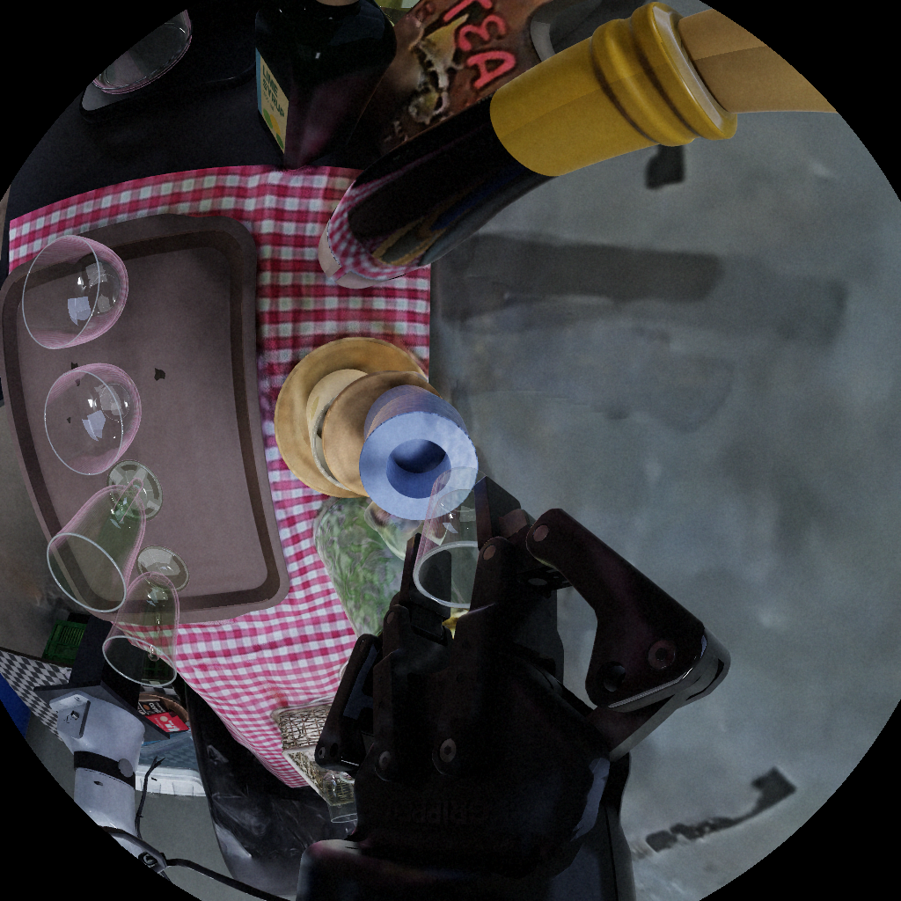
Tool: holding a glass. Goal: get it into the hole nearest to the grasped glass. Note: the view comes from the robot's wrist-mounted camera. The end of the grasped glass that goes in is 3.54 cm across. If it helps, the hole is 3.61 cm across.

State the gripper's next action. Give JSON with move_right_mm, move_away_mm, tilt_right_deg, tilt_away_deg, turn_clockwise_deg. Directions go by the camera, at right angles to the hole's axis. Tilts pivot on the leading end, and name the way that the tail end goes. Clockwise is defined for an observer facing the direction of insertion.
{"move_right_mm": -21.4, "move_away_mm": -3.3, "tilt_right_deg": 7, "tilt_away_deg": -7, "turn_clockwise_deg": 0}

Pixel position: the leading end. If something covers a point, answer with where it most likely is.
[462, 490]

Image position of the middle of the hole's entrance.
[418, 469]

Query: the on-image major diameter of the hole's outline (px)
66 px

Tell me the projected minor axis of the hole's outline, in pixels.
59 px

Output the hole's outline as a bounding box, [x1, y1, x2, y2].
[385, 438, 451, 498]

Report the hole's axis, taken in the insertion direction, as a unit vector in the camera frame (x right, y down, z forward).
[-0.09, -0.37, 0.93]

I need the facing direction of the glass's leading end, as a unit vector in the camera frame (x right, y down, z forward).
[0.01, -0.50, 0.87]

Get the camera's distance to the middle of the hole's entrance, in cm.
19.5 cm

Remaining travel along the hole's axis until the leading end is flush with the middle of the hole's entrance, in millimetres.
24.1 mm

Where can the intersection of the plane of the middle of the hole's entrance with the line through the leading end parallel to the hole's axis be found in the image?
[457, 470]

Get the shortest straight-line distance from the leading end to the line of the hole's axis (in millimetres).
21.6 mm
